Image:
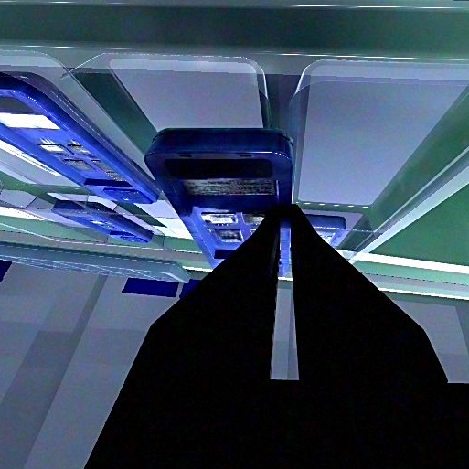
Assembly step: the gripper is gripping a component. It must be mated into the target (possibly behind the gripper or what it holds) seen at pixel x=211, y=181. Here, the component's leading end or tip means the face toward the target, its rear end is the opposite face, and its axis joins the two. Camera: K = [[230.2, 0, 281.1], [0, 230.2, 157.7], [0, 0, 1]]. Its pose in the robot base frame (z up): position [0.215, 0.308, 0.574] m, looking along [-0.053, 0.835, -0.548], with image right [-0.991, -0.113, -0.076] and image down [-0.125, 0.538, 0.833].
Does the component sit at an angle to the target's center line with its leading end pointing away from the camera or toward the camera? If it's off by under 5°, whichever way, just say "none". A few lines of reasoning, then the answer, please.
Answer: If it were straight, the component would be seen about 71° from end-on
It's seen about 60° from end-on
Its rear end leans 71 - 60 = 11° toward the camera, so its leading end points away from the camera
=> away

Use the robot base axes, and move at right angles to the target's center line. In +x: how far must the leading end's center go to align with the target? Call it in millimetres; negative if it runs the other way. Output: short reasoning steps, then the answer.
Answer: Move right ≈ -25.2 mm, along [-0.99, 0.16, 0.00]
Move away from the camera ≈ 7.7 mm, along [0.16, 0.99, 0.00]
x: -25.2 × -0.99 + 7.7 × 0.16 = 26.2 mm
=> 26.2

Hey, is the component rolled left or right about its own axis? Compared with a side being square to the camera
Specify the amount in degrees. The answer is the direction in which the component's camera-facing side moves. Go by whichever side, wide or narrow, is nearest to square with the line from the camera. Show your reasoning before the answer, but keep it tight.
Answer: Across its leading end, its midline runs from (197, 213) to (298, 214)
Square to the camera, that would run from (195, 208) to (297, 218)
So it's rolled about 10° left
=> 10° left

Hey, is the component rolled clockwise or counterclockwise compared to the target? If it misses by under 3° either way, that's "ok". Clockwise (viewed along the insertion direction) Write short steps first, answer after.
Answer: Across its leading end, its midline runs from (197, 213) to (298, 214)
Matched to the target, that would run from (197, 213) to (298, 214)
So it's rolled about 0°
=> ok

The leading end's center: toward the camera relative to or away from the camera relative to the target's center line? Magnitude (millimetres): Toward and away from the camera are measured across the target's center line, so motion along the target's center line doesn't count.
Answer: 7.7 mm toward

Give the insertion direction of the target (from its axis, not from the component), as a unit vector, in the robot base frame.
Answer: [0.00, 0.00, -1.00]

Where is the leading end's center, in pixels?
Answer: (247, 214)

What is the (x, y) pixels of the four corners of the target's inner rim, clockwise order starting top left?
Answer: (37, 71), (268, 80), (279, 224), (190, 218)

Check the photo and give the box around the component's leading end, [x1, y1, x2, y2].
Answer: [163, 125, 295, 257]

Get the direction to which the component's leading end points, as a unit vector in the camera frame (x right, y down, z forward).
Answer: [0.01, -0.72, 0.70]

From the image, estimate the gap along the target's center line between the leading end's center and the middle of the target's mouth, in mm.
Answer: 19.4

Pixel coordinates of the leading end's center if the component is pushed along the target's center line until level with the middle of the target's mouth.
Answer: (252, 184)

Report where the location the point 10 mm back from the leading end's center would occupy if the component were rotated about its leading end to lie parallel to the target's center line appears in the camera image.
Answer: (244, 231)

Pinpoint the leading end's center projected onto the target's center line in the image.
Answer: (203, 211)

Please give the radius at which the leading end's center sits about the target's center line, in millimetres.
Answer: 26.3
